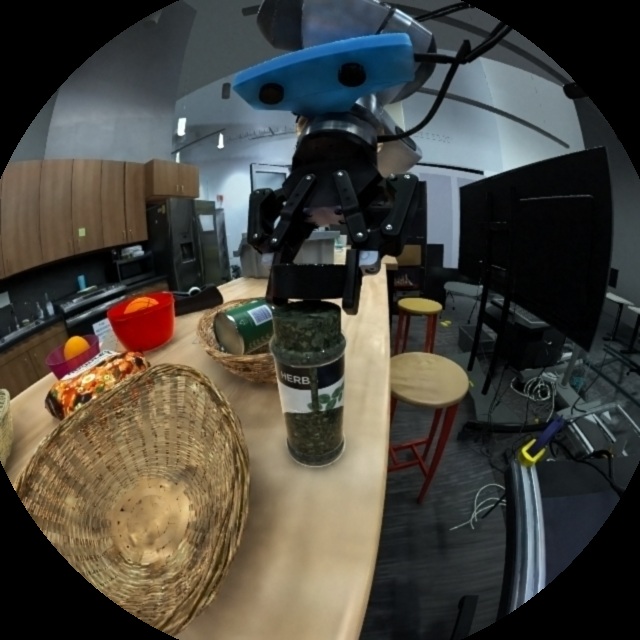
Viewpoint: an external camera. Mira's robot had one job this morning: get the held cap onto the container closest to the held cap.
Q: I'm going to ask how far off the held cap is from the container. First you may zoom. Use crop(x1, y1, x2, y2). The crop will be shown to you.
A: crop(230, 230, 360, 360)
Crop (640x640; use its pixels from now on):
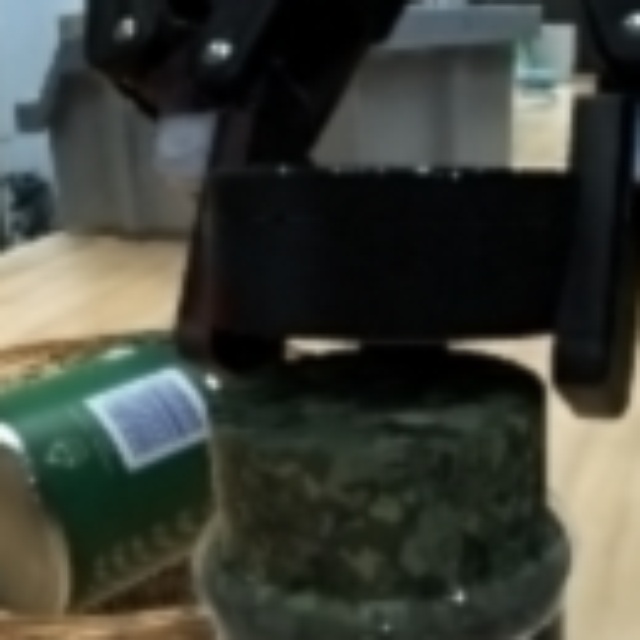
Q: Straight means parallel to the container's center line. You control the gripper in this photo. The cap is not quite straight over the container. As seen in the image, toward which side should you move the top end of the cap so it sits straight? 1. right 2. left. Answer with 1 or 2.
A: 2
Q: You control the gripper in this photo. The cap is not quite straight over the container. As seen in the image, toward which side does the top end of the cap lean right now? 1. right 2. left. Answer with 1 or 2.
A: 1
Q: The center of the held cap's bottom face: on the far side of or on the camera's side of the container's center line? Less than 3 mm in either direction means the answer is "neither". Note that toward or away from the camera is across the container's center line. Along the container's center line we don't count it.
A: Far side
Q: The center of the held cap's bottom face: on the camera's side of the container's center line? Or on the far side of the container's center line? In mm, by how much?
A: Far side, 14.1 mm
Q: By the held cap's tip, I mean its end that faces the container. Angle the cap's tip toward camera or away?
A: away
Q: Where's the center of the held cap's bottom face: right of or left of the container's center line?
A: Right
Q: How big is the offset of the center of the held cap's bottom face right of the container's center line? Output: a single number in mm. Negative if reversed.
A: +3.2
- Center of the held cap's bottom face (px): (397, 318)
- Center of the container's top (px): (375, 392)
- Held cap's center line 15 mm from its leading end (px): (398, 203)
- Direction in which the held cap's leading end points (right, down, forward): [-0.01, 0.98, 0.22]
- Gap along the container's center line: 5.4 mm
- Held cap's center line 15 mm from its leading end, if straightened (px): (391, 205)
